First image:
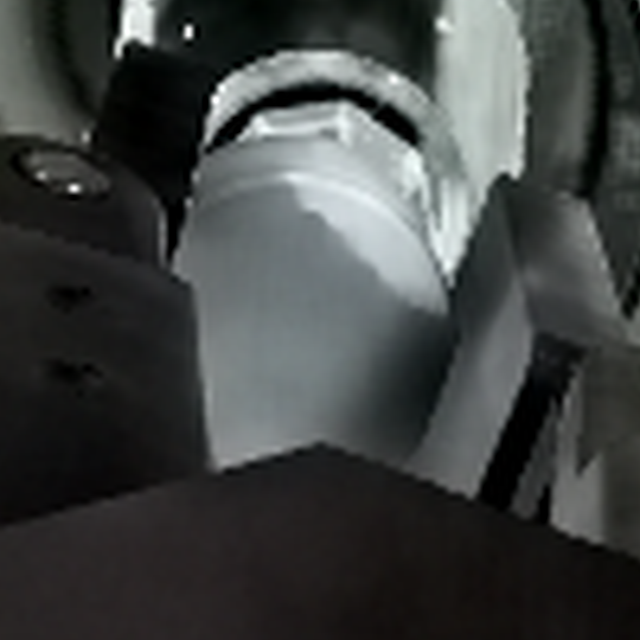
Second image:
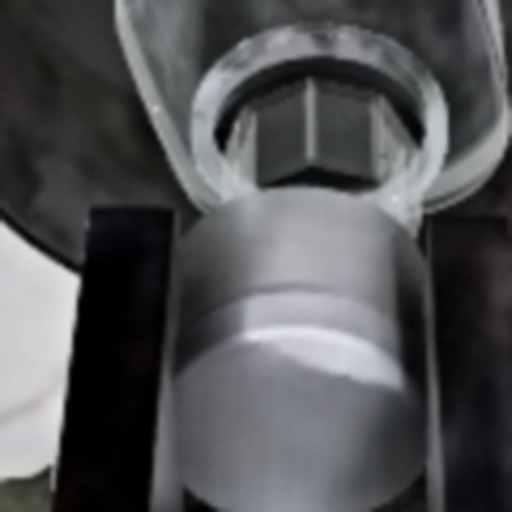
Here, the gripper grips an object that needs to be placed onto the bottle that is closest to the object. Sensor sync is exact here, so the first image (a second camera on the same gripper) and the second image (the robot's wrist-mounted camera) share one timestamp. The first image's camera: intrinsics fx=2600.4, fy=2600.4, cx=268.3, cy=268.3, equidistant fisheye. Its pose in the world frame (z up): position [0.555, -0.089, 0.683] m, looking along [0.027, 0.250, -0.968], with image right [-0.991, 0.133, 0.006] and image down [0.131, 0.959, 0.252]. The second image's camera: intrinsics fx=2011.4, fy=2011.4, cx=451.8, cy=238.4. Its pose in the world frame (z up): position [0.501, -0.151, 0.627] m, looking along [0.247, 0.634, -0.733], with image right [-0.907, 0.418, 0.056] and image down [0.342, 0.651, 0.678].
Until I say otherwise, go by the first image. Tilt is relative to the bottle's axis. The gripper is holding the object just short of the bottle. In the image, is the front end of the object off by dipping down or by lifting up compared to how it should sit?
down
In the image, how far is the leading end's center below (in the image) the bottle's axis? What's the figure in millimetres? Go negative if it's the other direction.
+2.5
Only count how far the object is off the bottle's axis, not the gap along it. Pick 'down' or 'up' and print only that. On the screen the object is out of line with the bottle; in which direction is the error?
down
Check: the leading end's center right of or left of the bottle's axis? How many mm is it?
left, 3.0 mm
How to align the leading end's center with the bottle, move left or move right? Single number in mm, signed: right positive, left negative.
+3.0
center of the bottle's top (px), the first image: [321, 243]
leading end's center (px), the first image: [282, 287]
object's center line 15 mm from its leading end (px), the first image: [285, 335]
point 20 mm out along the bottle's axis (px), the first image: [329, 315]
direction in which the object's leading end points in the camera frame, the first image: [-0.01, -0.21, 0.98]
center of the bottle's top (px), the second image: [320, 230]
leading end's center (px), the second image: [299, 284]
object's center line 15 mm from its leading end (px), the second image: [297, 403]
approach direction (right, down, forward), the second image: [-0.06, -0.68, 0.73]
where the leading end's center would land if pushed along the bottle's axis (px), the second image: [299, 257]
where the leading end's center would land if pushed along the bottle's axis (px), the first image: [281, 275]
